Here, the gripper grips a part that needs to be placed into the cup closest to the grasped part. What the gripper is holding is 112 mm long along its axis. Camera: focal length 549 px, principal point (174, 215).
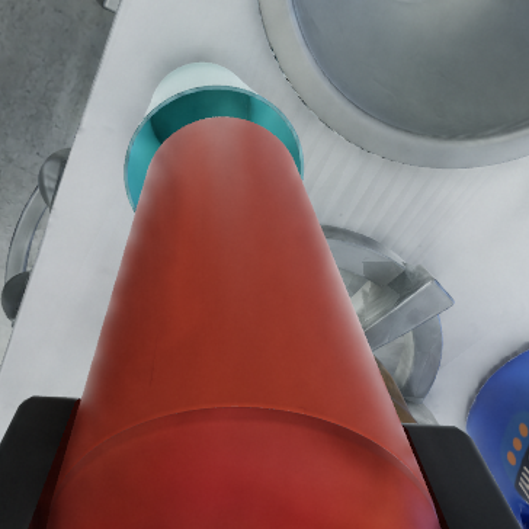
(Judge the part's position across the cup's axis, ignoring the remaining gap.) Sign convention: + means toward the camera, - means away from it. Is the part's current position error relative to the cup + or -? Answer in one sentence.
The error is +.

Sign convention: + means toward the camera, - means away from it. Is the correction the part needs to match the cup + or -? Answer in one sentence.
The correction is -.

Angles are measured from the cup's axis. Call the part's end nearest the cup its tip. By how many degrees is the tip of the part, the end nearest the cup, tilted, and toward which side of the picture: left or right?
4° to the right
